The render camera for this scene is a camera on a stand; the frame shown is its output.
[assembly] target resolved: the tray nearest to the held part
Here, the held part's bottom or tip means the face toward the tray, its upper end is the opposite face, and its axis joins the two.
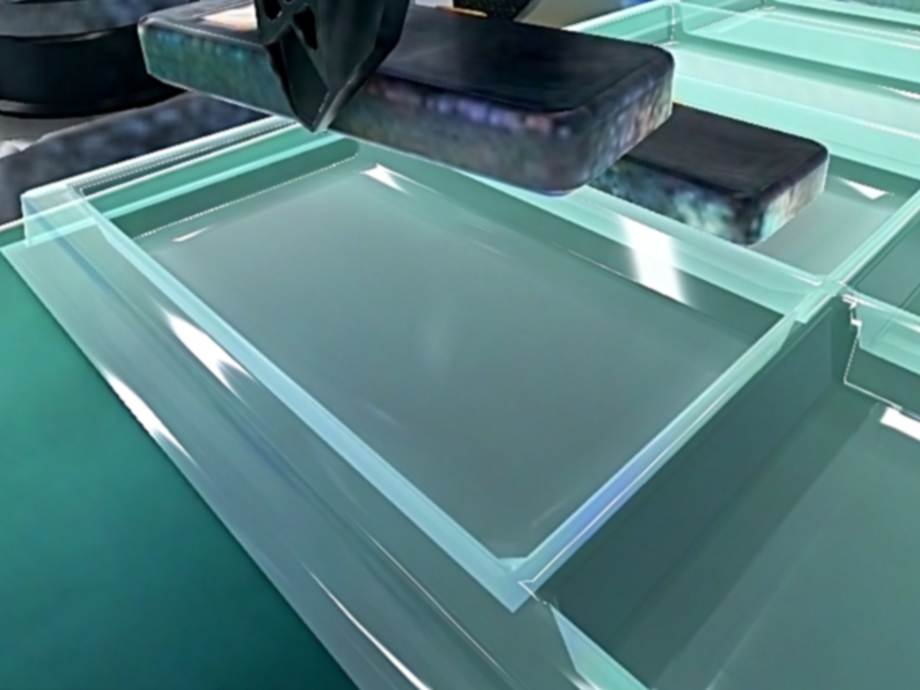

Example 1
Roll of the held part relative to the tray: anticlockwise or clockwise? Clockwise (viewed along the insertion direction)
Anticlockwise
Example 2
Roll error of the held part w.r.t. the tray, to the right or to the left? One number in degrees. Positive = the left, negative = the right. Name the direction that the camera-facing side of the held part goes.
-11
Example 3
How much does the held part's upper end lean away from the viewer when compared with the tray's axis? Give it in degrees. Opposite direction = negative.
-1
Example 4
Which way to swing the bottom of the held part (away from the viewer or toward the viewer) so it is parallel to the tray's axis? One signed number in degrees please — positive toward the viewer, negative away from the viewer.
1
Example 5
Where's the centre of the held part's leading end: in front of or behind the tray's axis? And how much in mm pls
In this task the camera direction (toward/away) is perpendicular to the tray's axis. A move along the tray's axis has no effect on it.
15 mm behind
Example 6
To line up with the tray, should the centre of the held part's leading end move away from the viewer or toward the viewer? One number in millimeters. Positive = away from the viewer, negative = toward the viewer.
-15
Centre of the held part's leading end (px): (390, 98)
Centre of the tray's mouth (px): (398, 232)
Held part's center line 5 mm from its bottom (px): (388, 76)
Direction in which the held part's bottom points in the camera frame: [0.01, 0.89, 0.45]
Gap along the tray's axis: 25 mm
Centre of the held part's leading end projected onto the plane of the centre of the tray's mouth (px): (399, 200)
